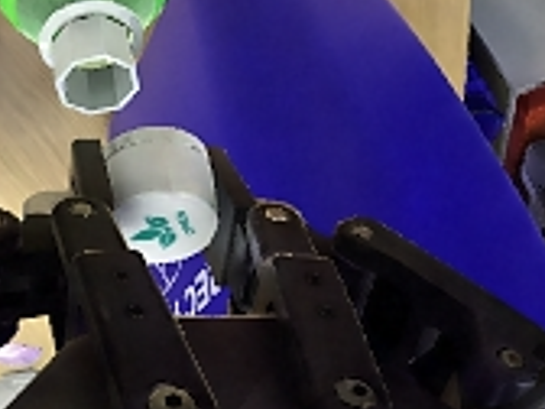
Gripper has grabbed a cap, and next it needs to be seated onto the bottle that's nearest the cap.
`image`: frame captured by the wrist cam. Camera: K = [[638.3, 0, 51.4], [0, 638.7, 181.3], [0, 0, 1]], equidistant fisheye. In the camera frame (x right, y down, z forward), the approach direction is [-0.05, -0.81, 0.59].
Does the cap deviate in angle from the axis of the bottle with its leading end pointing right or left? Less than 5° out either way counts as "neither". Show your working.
Leading end at [151, 166]
20 mm back along its center line: [159, 229]
If it were straight, that would be at [162, 232]
The difference has a component of 2.8 px left
At about 4.17 px/mm, that's 2.8 / 4.17 = 0.7 mm
Its rear end leans asin(0.7 / 20) = 2° that way, so its leading end points right
=> neither
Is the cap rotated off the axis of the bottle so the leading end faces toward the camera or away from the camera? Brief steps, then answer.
If it were straight, the cap would be seen about 54° from end-on
It's seen about 49° from end-on
Its rear end leans 54 - 49 = 5° toward the camera, so its leading end points away from the camera
=> away
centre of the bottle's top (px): [97, 86]
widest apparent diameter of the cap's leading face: 114 px
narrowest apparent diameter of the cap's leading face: 75 px
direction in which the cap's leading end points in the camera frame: [0.00, -0.76, 0.65]
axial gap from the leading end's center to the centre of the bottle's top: 29.5 mm
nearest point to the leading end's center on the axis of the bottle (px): [108, 168]
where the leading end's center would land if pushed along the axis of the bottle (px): [136, 84]
